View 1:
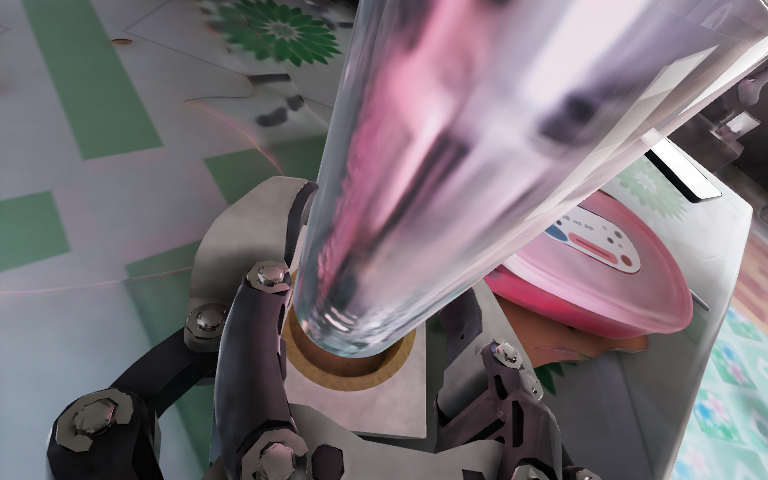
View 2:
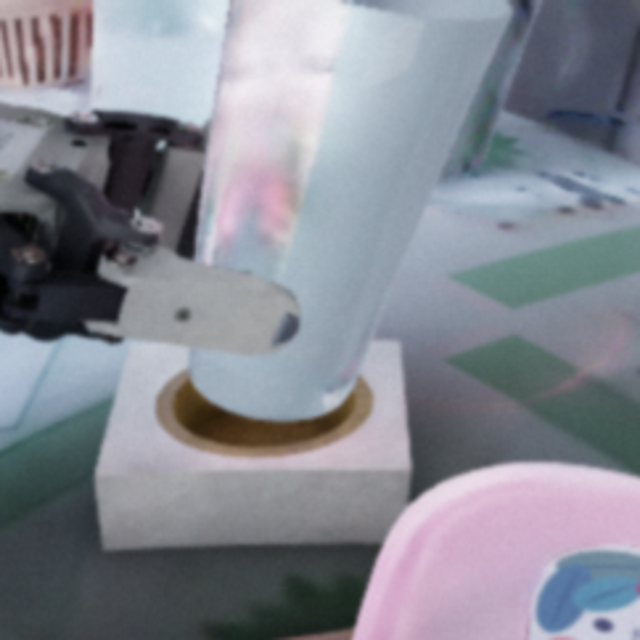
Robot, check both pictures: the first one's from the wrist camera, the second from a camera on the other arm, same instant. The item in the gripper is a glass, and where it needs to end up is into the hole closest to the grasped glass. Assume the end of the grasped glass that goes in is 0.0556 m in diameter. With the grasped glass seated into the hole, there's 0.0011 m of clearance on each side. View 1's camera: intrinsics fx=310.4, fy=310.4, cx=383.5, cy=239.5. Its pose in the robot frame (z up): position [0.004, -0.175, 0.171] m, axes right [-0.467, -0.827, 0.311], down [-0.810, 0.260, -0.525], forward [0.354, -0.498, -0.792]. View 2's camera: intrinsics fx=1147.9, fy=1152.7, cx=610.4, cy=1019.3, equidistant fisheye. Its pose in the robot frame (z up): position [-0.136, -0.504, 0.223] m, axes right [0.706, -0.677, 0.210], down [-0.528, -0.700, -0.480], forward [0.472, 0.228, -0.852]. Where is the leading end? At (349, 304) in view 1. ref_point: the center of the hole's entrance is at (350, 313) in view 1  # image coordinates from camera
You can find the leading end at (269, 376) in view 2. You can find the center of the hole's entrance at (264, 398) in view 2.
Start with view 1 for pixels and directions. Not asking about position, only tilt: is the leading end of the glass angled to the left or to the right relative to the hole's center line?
left
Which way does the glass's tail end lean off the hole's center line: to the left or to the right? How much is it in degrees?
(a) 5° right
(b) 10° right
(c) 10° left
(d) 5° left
a
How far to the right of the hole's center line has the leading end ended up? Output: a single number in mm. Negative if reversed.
-2.4
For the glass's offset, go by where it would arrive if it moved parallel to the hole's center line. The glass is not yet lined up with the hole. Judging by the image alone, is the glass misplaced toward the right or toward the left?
Toward the left
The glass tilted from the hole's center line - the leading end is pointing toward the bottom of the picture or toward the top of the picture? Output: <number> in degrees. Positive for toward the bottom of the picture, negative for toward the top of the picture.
8
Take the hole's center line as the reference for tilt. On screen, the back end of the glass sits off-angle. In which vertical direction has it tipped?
Up
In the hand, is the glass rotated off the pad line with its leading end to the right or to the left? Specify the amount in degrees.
3° left
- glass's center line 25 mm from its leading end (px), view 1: (368, 274)
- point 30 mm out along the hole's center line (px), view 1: (367, 288)
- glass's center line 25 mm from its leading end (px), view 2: (284, 310)
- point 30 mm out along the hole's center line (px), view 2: (266, 316)
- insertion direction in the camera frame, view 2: [-0.21, 0.48, 0.85]
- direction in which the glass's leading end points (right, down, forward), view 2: [-0.36, 0.42, 0.83]
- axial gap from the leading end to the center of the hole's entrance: 7.0 mm
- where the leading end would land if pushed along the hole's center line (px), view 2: (269, 394)
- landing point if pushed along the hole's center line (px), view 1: (346, 309)
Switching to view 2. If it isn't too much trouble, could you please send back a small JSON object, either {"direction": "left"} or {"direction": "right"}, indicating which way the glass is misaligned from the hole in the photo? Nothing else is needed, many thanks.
{"direction": "right"}
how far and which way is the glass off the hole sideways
1.6 mm right
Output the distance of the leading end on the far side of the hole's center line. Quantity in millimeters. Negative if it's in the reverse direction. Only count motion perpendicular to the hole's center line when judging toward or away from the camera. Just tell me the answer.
2.4
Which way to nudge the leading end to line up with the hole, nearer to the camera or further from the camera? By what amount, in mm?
2.4 mm nearer
